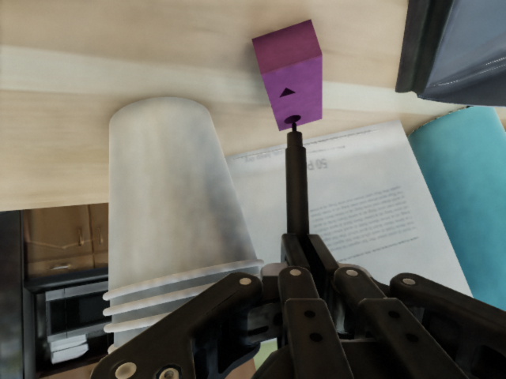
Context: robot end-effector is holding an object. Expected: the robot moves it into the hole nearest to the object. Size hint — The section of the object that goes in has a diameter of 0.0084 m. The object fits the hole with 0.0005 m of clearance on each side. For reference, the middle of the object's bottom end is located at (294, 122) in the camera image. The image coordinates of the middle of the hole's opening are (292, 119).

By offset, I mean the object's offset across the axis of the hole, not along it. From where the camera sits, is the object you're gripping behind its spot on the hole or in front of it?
Behind
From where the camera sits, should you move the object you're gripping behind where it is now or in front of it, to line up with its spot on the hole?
In front
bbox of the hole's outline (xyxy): [283, 115, 301, 123]
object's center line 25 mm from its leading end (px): (295, 166)
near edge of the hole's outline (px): (291, 115)
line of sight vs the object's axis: 64°
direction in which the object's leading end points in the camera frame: [0.00, -0.97, 0.25]
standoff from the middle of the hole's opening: 1.1 mm
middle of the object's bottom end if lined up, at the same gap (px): (292, 121)
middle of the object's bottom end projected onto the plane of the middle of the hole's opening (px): (293, 120)
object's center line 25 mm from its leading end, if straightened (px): (305, 164)
